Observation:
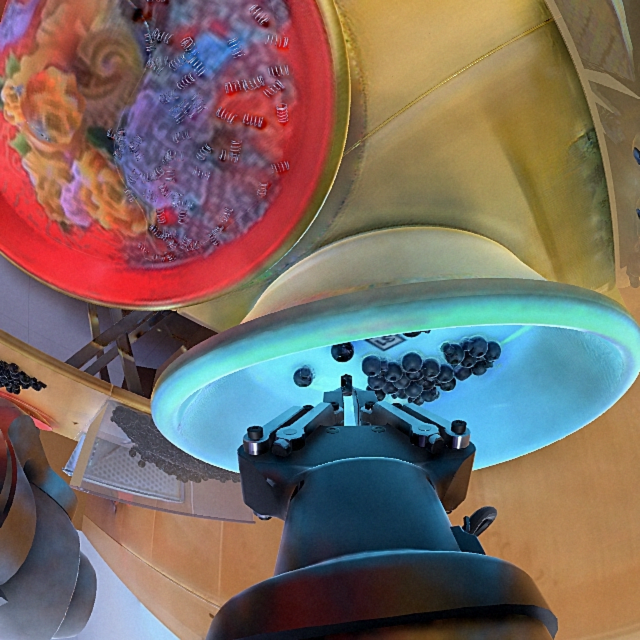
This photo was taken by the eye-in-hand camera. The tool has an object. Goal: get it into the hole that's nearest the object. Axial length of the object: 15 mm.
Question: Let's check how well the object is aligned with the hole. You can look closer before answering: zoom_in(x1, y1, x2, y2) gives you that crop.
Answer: zoom_in(300, 320, 400, 420)
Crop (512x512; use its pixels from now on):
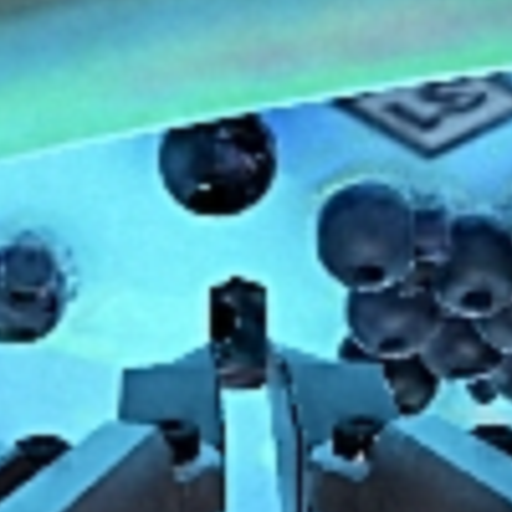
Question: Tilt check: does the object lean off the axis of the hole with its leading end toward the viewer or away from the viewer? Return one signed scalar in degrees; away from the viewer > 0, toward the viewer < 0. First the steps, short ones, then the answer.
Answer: If it were straight, the object would be seen about 63° from end-on
It's seen about 64° from end-on
Its tail end leans 64 - 63 = 1° away from the viewer, so its leading end points toward the viewer
Answer: -1
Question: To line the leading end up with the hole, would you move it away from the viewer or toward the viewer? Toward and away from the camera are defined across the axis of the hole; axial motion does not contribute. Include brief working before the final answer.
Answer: Leading end at (236, 279), hole at (219, 199)
Gap along the axis ≈ 14.6 mm
Pushed straight in, it lands at (232, 190)
Its miss has a component of 8.2 px toward the viewer
Scale that way ≈ 3.37 px/mm
Offset = 8.2 / 3.37 = 2.4 mm
Answer: Away
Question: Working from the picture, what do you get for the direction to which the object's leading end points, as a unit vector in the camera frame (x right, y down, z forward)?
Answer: [0.01, -0.81, 0.59]
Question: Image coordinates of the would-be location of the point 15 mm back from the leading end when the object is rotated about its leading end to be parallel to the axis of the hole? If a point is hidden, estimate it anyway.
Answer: (240, 376)
